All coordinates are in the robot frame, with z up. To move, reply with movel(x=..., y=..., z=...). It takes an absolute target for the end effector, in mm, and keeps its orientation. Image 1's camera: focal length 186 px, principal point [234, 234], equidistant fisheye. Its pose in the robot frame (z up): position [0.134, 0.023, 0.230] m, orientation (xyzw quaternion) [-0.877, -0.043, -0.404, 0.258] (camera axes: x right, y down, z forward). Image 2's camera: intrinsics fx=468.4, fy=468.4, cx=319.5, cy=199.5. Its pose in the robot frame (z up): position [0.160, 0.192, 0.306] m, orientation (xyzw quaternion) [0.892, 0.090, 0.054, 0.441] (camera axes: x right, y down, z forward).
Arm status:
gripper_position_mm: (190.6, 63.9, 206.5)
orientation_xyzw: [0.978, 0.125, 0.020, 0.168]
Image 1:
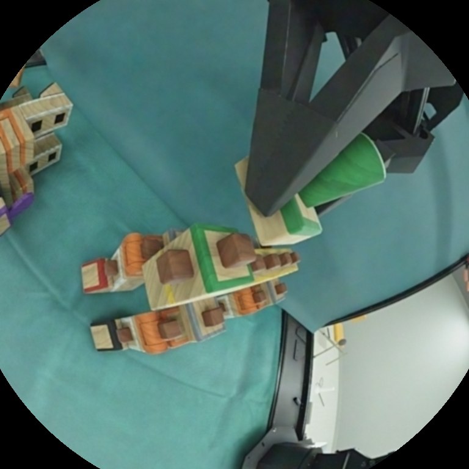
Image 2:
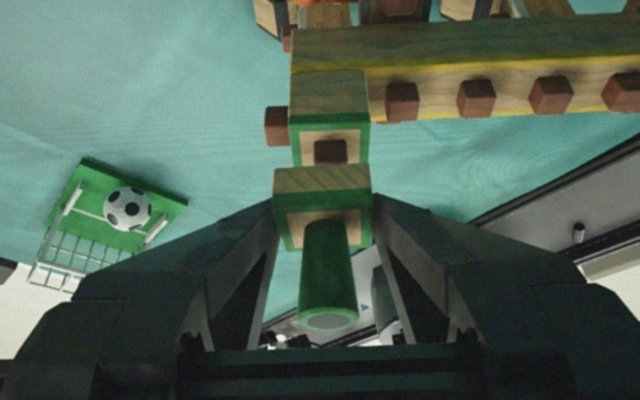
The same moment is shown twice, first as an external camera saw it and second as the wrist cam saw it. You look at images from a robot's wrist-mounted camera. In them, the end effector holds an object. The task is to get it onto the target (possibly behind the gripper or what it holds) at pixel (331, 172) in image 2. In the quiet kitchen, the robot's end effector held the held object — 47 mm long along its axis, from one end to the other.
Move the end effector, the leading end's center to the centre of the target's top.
movel(x=195.6, y=55.5, z=190.4)
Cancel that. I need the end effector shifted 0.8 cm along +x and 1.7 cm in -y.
movel(x=198.6, y=46.9, z=206.5)
